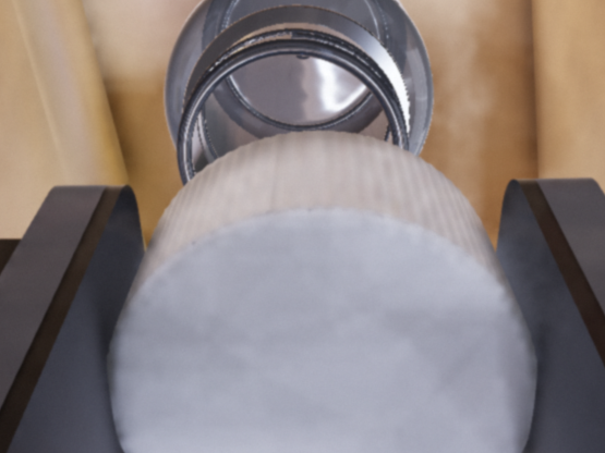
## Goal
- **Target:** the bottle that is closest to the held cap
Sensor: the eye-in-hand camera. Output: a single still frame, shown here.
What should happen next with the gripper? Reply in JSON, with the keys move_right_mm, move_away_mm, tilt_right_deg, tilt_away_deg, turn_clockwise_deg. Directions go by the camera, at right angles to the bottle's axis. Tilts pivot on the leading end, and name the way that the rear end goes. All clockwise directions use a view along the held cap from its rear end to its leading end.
{"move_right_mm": -4.1, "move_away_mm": -4.1, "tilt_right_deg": -1, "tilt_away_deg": -2, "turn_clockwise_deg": 0}
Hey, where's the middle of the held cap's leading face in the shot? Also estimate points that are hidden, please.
(317, 297)
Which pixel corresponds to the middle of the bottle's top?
(291, 158)
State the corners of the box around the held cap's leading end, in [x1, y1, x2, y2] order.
[143, 130, 496, 434]
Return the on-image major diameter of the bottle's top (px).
235
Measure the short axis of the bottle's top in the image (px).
223
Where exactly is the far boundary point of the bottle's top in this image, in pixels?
(286, 264)
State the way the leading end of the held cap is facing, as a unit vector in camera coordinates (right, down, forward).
[0.06, -0.45, 0.89]
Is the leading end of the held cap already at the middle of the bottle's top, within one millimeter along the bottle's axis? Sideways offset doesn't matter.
no
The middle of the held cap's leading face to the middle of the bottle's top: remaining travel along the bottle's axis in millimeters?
32.4 mm
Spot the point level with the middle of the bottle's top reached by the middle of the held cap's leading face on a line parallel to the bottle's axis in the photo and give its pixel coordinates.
(318, 187)
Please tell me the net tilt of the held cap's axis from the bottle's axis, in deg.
2
